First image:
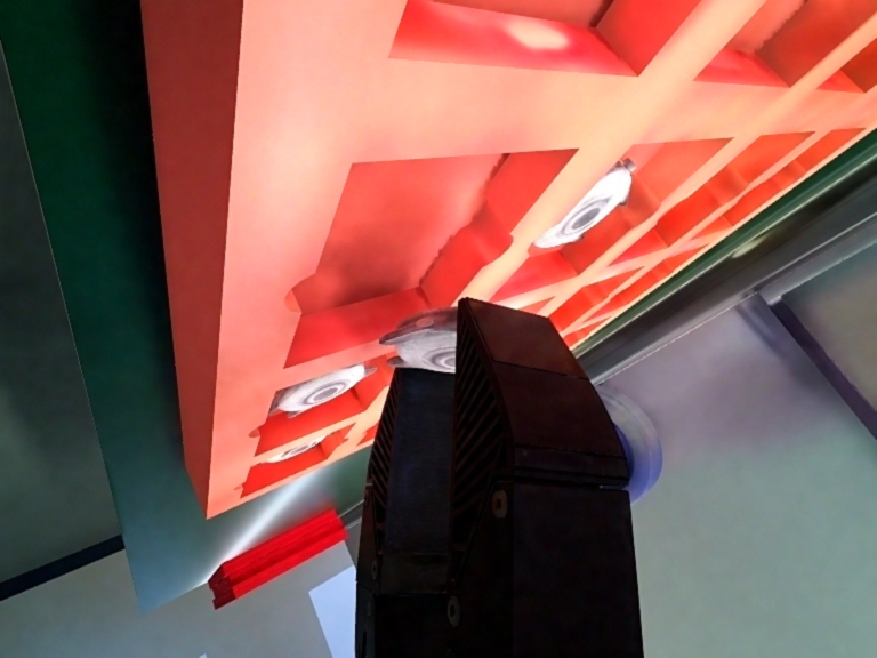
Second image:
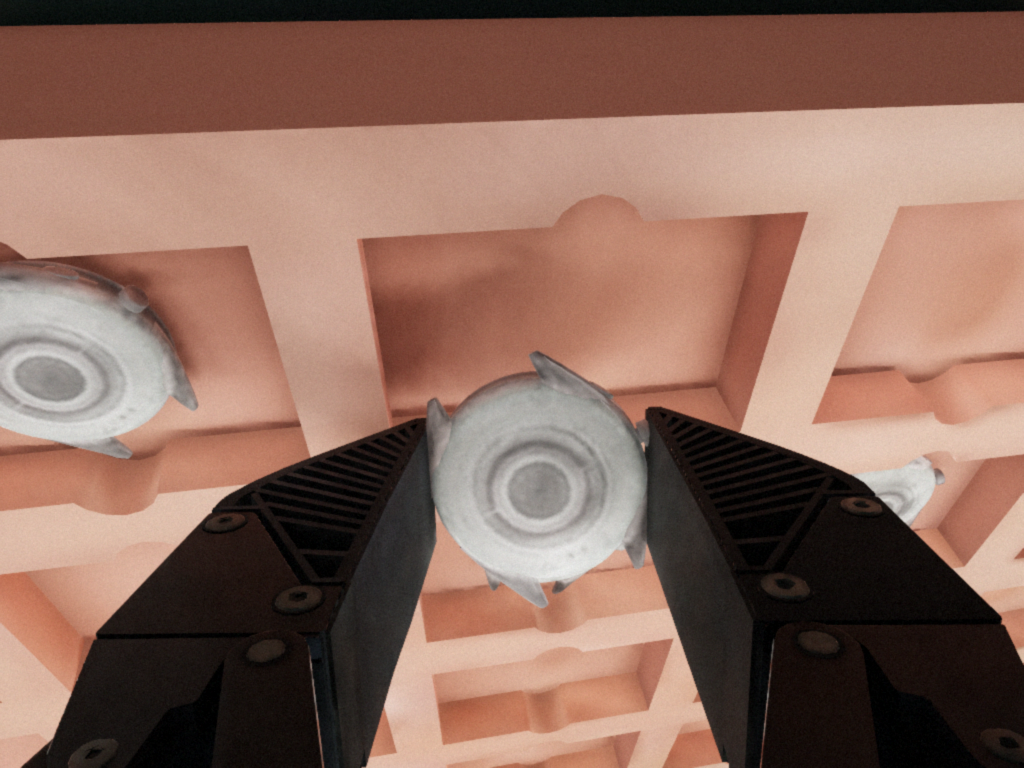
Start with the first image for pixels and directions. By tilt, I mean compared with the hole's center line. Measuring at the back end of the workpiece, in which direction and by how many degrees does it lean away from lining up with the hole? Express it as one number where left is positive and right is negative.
+28°
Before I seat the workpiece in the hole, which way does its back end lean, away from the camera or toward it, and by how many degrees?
Toward the camera, by 7 degrees.
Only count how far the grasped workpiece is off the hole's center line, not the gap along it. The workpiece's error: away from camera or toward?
Away from the camera.
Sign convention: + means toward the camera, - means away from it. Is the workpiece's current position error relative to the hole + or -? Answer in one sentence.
The error is -.
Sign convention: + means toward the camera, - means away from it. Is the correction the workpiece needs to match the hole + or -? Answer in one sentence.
The correction is +.
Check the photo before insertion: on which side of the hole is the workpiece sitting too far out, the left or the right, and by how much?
The right, 5.0 mm
